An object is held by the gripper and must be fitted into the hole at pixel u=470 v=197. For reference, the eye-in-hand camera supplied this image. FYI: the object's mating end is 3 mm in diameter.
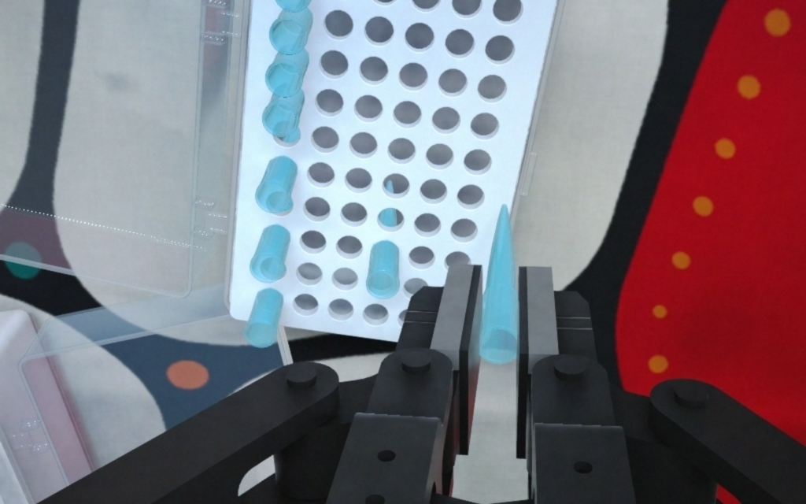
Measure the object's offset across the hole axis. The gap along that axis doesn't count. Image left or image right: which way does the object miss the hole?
Image right
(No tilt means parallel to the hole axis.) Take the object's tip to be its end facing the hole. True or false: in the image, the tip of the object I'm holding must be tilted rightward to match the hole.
False
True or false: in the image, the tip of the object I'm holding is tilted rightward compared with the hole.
True
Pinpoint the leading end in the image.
(504, 206)
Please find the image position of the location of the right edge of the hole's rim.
(484, 195)
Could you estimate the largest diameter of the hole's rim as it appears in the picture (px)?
27
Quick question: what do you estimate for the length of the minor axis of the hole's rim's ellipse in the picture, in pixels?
25
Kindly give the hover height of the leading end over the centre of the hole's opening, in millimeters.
7
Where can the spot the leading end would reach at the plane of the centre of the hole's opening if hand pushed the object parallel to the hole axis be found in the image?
(502, 195)
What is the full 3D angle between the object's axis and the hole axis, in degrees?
5
